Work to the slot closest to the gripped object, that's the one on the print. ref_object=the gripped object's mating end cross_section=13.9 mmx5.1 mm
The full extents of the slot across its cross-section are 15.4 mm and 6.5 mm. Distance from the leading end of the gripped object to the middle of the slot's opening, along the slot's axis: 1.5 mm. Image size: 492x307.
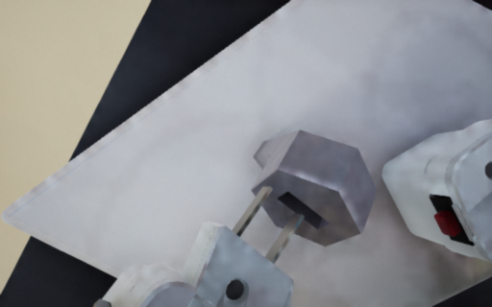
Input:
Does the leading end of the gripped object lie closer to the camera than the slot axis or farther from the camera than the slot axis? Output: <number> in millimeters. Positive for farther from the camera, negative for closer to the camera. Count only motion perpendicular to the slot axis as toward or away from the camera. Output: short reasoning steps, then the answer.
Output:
Leading end at (283, 201), slot at (303, 210)
Gap along the axis ≈ 1.5 mm
Pushed straight in, it lands at (285, 197)
Its miss has a component of 3.9 px closer to the camera
Scale that way ≈ 1.86 px/mm
Offset = 3.9 / 1.86 = 2.1 mm
=> -2.1
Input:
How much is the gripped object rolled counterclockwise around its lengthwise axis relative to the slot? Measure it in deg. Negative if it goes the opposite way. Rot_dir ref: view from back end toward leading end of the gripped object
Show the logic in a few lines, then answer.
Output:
Across its leading end, its midline runs from (266, 186) to (300, 216)
Matched to the slot, that would run from (264, 186) to (302, 216)
So it's rolled about 10° clockwise
=> -10
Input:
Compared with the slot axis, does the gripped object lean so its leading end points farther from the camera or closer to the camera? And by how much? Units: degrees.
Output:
closer, 17 degrees
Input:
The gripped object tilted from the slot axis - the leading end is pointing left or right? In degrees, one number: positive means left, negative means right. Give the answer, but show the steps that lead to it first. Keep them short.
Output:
Leading end at (283, 201)
30 mm back along its center line: (221, 293)
If it were straight, that would be at (233, 295)
The difference has a component of 12.9 px left
At about 4.05 px/mm, that's 12.9 / 4.05 = 3.2 mm
Its back end leans asin(3.2 / 30) = 6° that way, so its leading end points right
=> -6
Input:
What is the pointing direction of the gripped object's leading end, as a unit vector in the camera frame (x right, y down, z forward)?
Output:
[0.57, -0.76, 0.30]
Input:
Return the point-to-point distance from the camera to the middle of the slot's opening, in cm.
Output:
11.1 cm
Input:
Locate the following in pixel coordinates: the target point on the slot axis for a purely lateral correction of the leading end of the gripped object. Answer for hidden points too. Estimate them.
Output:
(301, 214)
